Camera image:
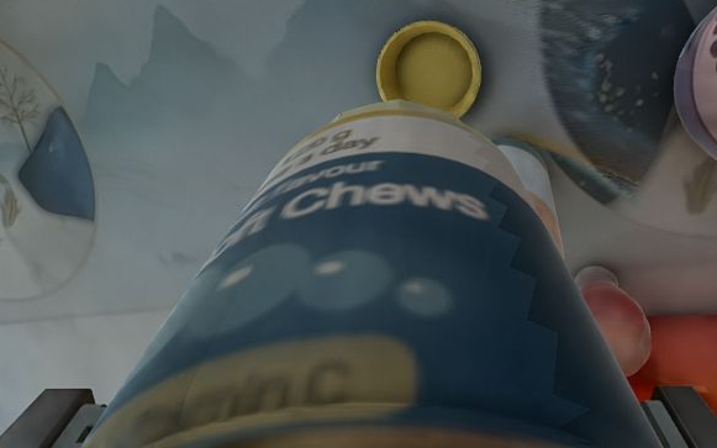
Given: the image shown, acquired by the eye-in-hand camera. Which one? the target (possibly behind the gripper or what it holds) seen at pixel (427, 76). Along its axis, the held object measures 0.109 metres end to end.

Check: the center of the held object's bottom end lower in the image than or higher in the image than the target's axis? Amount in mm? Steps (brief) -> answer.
Leading end at (396, 196), target at (427, 76)
Gap along the axis ≈ 151.3 mm
Pushed straight in, it lands at (462, 103)
Its miss has a component of 26.6 px toward the bottom of the picture
Scale that way ≈ 1.74 px/mm
Offset = 26.6 / 1.74 = 15.3 mm
So: 15.3 mm lower

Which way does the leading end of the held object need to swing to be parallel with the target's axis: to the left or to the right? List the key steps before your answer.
Leading end at (396, 196)
50 mm back along its center line: (391, 333)
If it were straight, that would be at (321, 303)
The difference has a component of 66.0 px to the right
At about 5.78 px/mm, that's 66.0 / 5.78 = 11.4 mm
Its back end leans asin(11.4 / 50) = 13° that way, so its leading end points to the left
So: Right

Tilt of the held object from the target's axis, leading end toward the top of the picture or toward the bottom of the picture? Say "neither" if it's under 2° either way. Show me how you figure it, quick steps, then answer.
Leading end at (396, 196)
50 mm back along its center line: (391, 333)
If it were straight, that would be at (321, 303)
The difference has a component of 29.1 px toward the bottom of the picture
At about 5.22 px/mm, that's 29.1 / 5.22 = 5.6 mm
Its back end leans asin(5.6 / 50) = 6° that way, so its leading end points toward the top of the picture
So: Up

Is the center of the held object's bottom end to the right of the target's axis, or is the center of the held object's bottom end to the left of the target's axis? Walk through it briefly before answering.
Leading end at (396, 196), target at (427, 76)
Gap along the axis ≈ 151.3 mm
Pushed straight in, it lands at (462, 103)
Its miss has a component of 35.3 px to the right
Scale that way ≈ 1.72 px/mm
Offset = 35.3 / 1.72 = 20.5 mm
So: Right
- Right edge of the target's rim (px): (476, 77)
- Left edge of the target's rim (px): (379, 75)
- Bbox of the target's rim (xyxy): [380, 26, 475, 123]
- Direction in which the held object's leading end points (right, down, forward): [-0.06, -0.37, 0.93]
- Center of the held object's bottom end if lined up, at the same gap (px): (320, 137)
